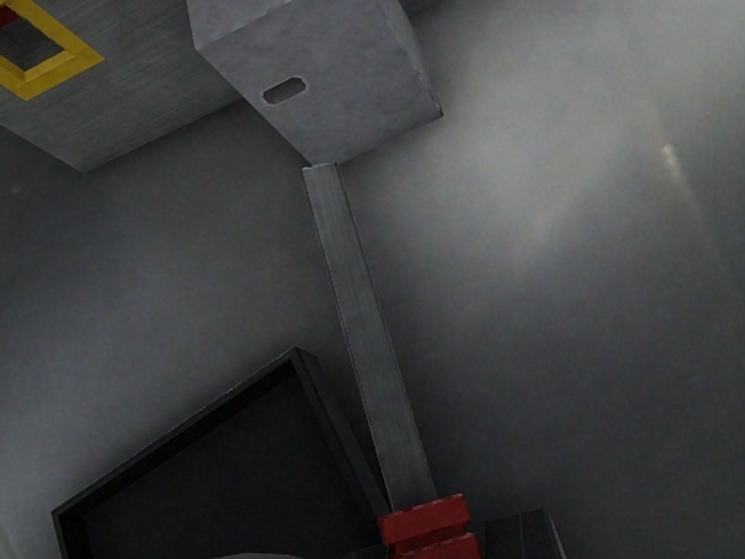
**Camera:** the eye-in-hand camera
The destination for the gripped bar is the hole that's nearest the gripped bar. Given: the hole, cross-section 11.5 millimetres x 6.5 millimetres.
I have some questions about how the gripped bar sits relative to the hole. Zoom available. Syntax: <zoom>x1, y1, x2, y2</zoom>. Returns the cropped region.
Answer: <zoom>190, 10, 500, 320</zoom>
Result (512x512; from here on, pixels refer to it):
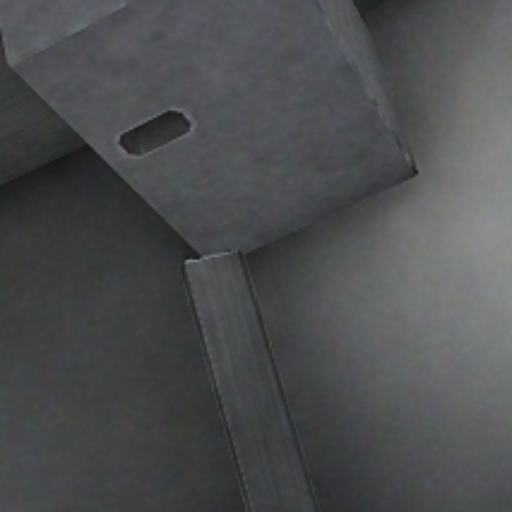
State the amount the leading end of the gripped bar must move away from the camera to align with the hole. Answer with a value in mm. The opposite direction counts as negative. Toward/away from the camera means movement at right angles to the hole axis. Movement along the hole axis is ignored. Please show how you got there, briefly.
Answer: Leading end at (210, 258), hole at (154, 133)
Gap along the axis ≈ 23.9 mm
Pushed straight in, it lands at (180, 138)
Its miss has a component of 10.4 px farther from the camera
Scale that way ≈ 4.11 px/mm
Offset = 10.4 / 4.11 = 2.5 mm
=> -2.5
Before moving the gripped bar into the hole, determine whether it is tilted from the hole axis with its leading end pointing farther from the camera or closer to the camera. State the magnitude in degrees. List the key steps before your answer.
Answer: If it were straight, the gripped bar would be seen about 56° from end-on
It's seen about 63° from end-on
Its rear end leans 63 - 56 = 7° farther from the camera, so its leading end points closer to the camera
=> 7 degrees closer
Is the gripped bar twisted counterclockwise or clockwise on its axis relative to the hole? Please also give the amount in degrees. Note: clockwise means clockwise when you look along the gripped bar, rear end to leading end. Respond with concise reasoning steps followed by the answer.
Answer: Across its leading end, its midline runs from (179, 266) to (242, 251)
Matched to the hole, that would run from (182, 271) to (239, 245)
So it's rolled about 23° clockwise
=> 23 degrees clockwise
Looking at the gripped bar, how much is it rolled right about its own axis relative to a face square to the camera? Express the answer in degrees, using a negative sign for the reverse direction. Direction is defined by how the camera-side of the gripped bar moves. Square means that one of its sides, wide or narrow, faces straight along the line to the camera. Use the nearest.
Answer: 6
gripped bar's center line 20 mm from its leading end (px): (244, 375)
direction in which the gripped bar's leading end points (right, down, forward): [-0.27, -0.91, 0.30]
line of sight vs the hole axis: 50 degrees
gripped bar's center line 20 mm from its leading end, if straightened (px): (238, 369)
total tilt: 7 degrees
